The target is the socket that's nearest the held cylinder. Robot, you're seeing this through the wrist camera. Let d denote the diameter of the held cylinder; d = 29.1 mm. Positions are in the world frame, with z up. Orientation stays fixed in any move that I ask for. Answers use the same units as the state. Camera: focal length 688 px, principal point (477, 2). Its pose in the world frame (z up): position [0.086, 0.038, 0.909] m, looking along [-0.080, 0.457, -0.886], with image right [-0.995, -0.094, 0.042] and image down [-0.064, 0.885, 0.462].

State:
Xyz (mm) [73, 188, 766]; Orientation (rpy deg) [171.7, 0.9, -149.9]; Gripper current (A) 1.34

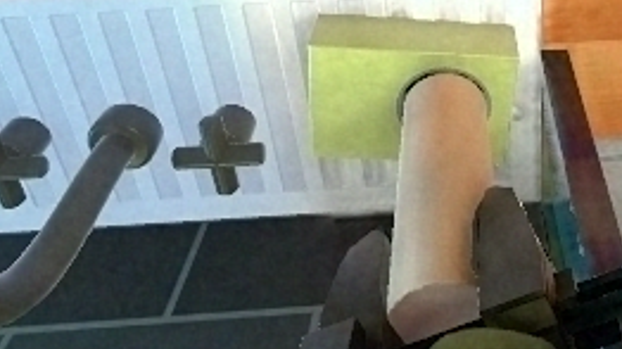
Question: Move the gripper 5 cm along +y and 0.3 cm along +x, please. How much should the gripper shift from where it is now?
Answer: [3, 50, 0]
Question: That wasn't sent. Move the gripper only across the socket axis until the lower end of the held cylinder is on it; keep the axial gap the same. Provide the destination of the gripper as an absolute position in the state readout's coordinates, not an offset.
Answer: [73, 195, 766]
